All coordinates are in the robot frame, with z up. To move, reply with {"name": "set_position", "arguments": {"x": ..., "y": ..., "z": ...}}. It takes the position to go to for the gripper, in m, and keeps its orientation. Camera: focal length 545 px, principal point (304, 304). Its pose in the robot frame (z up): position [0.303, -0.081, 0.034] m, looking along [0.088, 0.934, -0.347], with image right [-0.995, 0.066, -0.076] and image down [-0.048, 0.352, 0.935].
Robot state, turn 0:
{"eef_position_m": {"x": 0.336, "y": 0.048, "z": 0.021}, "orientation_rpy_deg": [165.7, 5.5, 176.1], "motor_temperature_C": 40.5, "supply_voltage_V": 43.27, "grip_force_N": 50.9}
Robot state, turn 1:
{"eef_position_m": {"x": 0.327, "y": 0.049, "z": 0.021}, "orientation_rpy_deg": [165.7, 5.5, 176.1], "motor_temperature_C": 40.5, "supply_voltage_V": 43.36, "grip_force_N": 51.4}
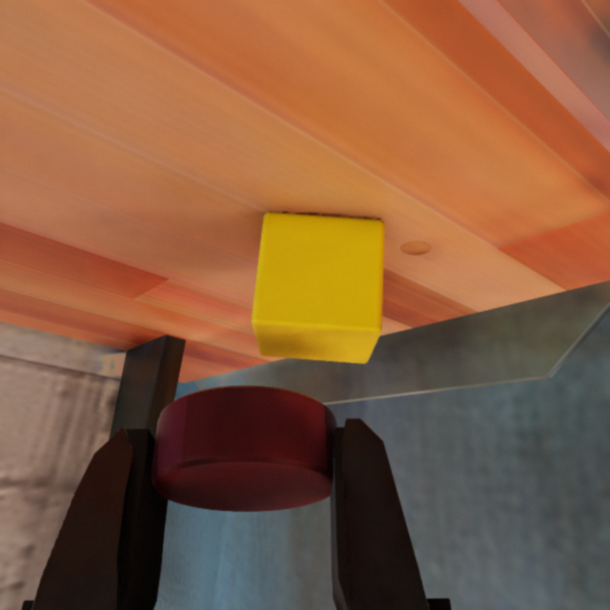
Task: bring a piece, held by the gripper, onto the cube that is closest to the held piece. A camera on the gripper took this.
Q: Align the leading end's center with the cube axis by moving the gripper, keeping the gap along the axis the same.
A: {"name": "set_position", "arguments": {"x": 0.312, "y": 0.048, "z": 0.021}}
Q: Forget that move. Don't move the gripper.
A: {"name": "set_position", "arguments": {"x": 0.327, "y": 0.049, "z": 0.021}}
